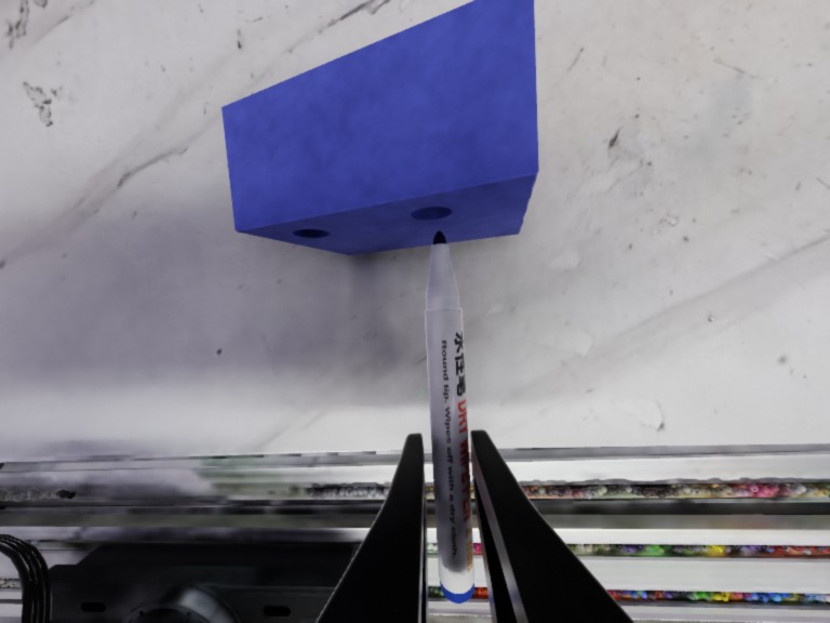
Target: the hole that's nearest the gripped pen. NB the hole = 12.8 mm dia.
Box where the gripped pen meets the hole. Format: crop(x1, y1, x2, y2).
crop(330, 190, 510, 370)
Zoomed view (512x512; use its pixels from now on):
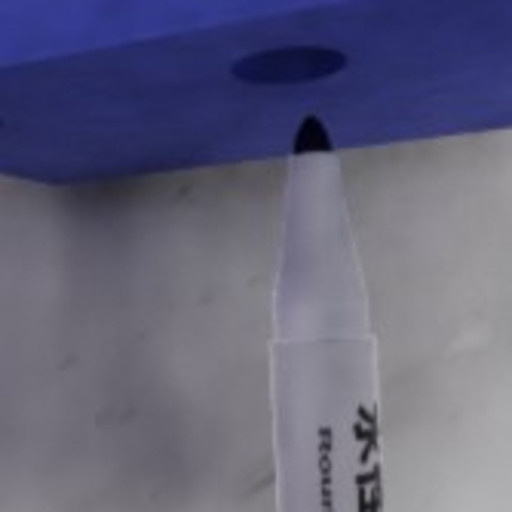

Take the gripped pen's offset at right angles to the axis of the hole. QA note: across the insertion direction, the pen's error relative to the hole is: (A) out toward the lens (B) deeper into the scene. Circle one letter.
B

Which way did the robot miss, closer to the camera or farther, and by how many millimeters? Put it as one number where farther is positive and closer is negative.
+9.0 mm

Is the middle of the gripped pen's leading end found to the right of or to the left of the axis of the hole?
Right

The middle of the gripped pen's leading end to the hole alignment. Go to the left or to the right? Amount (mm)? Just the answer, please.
Left, 2.2 mm
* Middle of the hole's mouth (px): [288, 67]
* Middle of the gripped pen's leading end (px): [310, 114]
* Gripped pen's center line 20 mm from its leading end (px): [318, 281]
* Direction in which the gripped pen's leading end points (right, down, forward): [-0.06, -1.00, -0.04]
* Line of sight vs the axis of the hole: 74°
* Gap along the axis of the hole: 3.2 mm
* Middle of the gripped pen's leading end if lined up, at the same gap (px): [290, 97]
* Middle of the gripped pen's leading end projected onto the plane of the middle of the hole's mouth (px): [309, 87]
